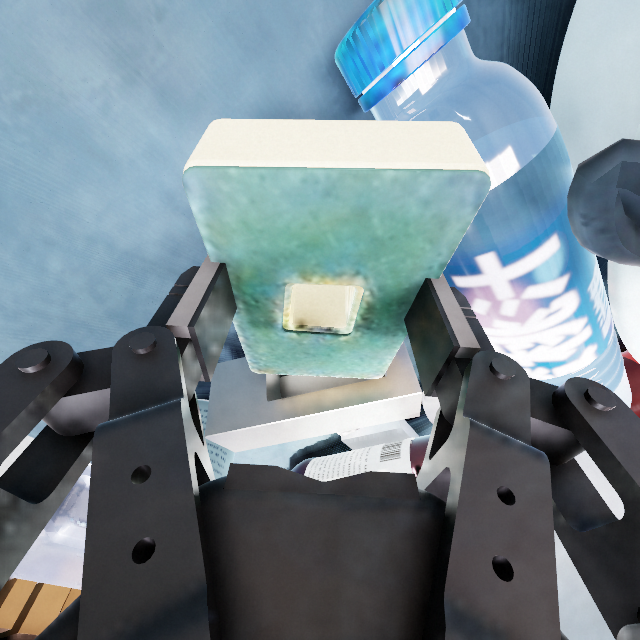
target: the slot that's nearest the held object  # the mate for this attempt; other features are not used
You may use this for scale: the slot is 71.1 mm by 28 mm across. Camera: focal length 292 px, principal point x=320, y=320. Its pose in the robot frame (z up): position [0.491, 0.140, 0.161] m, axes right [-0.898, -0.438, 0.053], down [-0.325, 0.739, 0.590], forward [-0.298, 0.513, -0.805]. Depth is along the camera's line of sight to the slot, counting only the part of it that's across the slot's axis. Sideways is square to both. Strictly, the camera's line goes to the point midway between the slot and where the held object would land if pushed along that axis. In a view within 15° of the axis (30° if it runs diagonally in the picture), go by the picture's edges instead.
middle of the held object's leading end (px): x=317, y=354
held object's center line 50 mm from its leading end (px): x=322, y=295
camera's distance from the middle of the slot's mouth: 17.6 cm
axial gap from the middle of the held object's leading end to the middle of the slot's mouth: 15 mm
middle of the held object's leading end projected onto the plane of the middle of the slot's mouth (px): x=323, y=366
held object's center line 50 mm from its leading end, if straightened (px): x=289, y=296
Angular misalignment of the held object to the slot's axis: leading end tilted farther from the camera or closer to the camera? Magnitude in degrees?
farther, 7°
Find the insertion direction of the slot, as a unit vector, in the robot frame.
[-0.62, 0.73, -0.28]
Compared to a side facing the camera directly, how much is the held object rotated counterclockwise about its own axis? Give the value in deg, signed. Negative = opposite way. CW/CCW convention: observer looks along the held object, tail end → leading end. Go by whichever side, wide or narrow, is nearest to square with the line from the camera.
2
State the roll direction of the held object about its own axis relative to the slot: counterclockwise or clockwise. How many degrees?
clockwise, 9°
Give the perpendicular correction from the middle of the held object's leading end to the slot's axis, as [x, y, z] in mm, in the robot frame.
[0.0, 0.2, 0.5]
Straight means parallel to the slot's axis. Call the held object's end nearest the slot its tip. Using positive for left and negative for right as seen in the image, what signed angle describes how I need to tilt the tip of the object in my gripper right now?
-14°
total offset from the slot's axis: 1 mm
